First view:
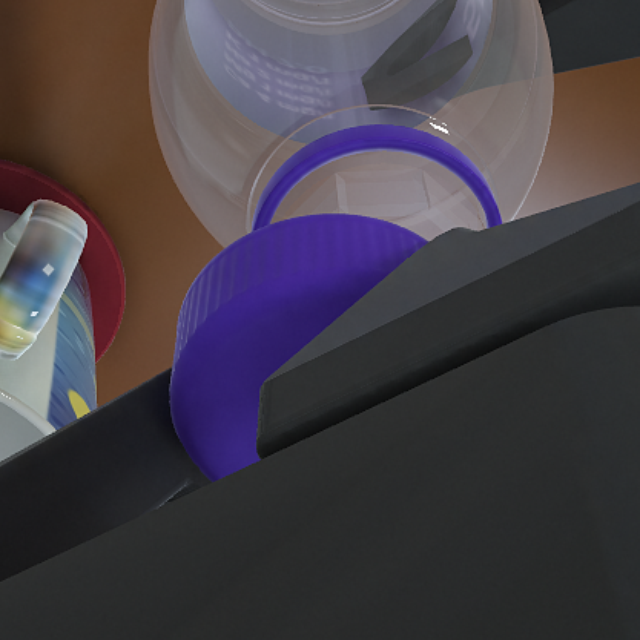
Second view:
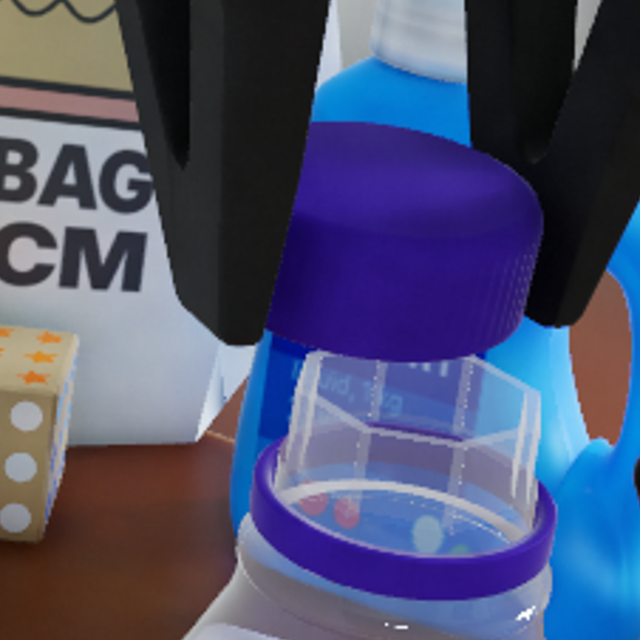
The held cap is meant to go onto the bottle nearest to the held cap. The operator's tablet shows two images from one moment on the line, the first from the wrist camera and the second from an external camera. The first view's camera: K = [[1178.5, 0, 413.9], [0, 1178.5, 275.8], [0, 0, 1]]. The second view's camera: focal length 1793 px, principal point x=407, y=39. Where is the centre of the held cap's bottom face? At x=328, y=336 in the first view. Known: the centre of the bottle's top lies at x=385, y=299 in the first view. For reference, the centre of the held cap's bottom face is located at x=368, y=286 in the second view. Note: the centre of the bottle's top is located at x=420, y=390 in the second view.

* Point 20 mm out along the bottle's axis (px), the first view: x=402, y=410
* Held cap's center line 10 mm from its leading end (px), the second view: x=384, y=189
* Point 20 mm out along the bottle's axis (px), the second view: x=452, y=187
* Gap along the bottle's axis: 9 mm
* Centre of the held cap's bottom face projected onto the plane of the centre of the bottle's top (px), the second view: x=355, y=373
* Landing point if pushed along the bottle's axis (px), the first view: x=325, y=291

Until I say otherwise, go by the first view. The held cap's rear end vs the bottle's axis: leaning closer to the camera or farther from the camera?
Farther

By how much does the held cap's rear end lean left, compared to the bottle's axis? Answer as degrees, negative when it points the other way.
-0.6

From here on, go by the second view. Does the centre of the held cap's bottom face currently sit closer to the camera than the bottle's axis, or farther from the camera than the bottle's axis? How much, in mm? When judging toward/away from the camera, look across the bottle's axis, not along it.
Farther, 1 mm
